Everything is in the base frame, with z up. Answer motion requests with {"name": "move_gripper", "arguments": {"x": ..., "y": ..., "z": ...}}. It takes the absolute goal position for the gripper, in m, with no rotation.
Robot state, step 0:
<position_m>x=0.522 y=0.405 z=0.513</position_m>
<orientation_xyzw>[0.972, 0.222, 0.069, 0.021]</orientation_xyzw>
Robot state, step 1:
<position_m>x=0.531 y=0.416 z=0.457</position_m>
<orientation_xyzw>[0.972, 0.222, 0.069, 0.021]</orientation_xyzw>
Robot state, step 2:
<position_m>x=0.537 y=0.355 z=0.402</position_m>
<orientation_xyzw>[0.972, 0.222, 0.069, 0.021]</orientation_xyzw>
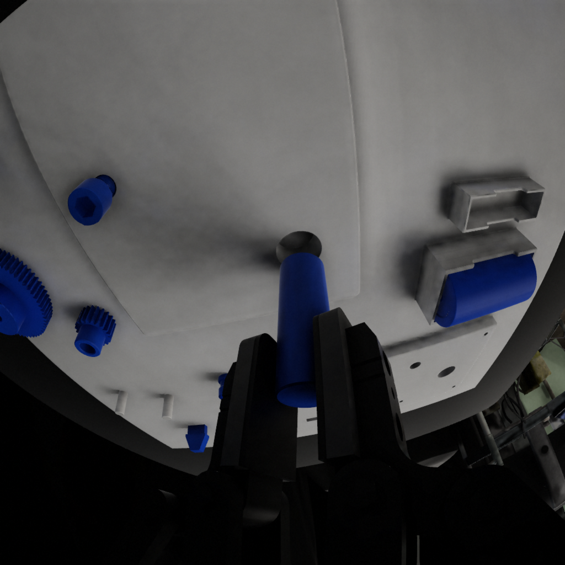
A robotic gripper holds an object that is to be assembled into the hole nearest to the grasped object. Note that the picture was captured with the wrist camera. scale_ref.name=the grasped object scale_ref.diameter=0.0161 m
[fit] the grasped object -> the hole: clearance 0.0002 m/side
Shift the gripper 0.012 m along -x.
{"name": "move_gripper", "arguments": {"x": 0.525, "y": 0.355, "z": 0.402}}
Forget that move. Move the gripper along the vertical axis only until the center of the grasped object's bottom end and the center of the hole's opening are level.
{"name": "move_gripper", "arguments": {"x": 0.537, "y": 0.355, "z": 0.396}}
